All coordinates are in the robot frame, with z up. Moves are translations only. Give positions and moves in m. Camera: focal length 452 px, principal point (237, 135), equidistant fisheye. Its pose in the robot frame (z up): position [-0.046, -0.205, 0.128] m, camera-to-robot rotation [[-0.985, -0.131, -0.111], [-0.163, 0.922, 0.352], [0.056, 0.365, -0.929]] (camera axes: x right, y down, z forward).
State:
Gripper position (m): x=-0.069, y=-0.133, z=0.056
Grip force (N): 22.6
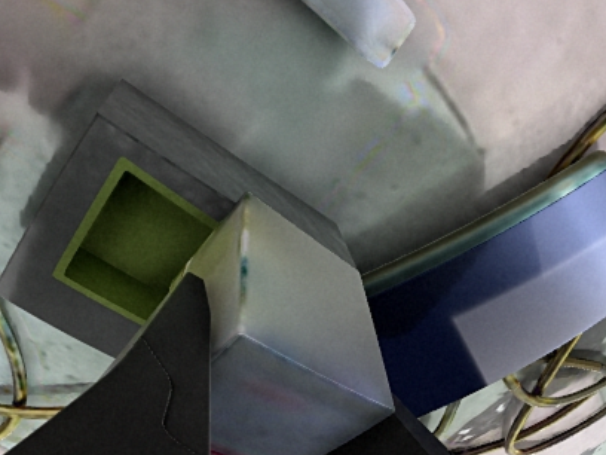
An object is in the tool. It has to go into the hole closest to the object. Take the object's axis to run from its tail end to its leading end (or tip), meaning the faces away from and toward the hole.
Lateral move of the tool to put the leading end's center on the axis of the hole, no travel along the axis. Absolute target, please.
x=-0.042, y=-0.127, z=0.056
